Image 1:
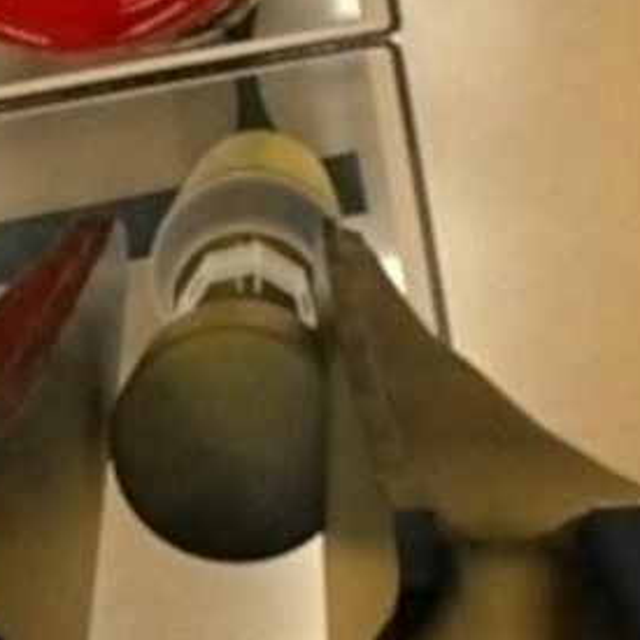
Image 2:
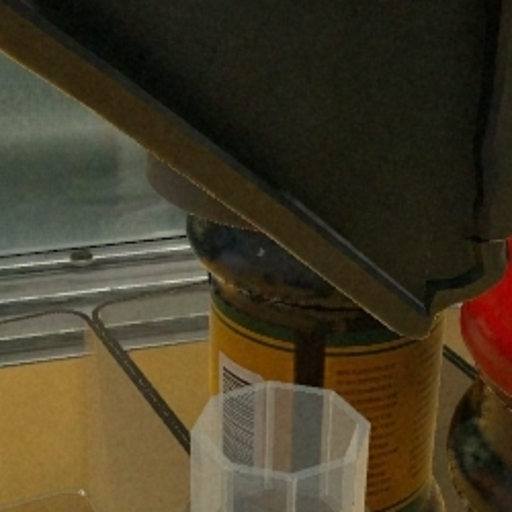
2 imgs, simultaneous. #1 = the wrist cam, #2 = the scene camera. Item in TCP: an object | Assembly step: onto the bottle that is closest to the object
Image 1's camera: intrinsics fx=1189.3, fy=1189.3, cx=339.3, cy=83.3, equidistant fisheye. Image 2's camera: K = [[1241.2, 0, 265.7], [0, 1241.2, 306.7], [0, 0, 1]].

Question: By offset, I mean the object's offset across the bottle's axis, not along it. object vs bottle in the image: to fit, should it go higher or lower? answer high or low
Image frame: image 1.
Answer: high

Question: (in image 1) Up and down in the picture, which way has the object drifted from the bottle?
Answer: Down

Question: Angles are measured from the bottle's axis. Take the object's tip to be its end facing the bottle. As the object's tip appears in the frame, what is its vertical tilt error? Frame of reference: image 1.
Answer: Tip tilted down

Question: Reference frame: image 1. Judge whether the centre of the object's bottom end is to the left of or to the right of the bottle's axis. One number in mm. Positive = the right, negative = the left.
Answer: 0.0

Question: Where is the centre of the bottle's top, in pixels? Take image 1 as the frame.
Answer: (245, 332)

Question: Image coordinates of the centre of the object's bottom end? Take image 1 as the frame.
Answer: (239, 408)

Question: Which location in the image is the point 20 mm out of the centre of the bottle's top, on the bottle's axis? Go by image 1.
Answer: (241, 369)

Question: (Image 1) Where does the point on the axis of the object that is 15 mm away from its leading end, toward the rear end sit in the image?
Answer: (235, 440)

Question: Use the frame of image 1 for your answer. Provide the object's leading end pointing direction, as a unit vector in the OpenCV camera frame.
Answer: [-0.05, 0.03, 1.00]

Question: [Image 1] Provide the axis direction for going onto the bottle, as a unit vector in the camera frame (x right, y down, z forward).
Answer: [-0.05, -0.04, 1.00]

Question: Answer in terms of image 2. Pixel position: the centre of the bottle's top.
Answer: (281, 427)

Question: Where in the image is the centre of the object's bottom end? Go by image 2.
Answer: (273, 183)

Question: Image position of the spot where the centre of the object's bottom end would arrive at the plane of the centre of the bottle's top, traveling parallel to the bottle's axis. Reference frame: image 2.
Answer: (267, 430)

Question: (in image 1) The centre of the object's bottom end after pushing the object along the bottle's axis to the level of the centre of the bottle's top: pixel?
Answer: (246, 343)

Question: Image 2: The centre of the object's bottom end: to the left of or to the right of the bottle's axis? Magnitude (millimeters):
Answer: Left, 1.6 mm

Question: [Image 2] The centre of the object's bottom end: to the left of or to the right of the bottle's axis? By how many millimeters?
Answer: Left, 1.6 mm
